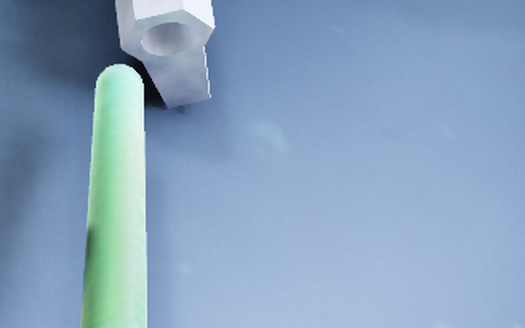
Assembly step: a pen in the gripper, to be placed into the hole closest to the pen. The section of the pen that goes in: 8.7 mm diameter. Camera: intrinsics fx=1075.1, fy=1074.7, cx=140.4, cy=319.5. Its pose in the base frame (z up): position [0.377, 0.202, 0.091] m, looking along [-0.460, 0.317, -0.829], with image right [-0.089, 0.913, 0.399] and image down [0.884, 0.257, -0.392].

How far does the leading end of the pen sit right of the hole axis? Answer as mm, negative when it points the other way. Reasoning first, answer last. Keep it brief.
Leading end at [119, 78], hole at [167, 39]
Gap along the axis ≈ 7.5 mm
Pushed straight in, it lands at [115, 41]
Its miss has a component of 52.3 px left
Scale that way ≈ 5.82 px/mm
Offset = 52.3 / 5.82 = 9.0 mm
Answer: -9.0
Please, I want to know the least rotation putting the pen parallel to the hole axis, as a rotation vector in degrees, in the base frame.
[-3, 13, 13]
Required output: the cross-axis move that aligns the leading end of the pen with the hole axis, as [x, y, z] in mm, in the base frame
[-1.8, 8.4, 3.0]
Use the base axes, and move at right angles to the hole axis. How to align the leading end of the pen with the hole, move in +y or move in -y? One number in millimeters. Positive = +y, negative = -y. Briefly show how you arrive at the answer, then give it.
Move right ≈ 9.0 mm, along [-0.19, 0.86, 0.48]
Move away from the camera ≈ 1.4 mm, along [-0.10, 0.47, -0.88]
y: 9.0 × 0.86 + 1.4 × 0.47 = 8.4 mm
Answer: +8.4
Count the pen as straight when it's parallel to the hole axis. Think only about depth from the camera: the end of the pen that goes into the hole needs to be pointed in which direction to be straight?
Toward the camera
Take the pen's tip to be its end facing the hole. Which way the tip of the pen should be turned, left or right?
It should be turned to the left.
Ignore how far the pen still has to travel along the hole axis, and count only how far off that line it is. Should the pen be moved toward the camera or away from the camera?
away from the camera
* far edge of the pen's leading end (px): [122, 96]
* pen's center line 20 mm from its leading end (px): [117, 158]
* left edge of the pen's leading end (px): [97, 80]
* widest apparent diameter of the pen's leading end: 44 px
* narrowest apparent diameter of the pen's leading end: 35 px
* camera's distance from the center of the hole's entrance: 19.2 cm
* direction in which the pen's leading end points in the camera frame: [0.00, -0.77, 0.64]
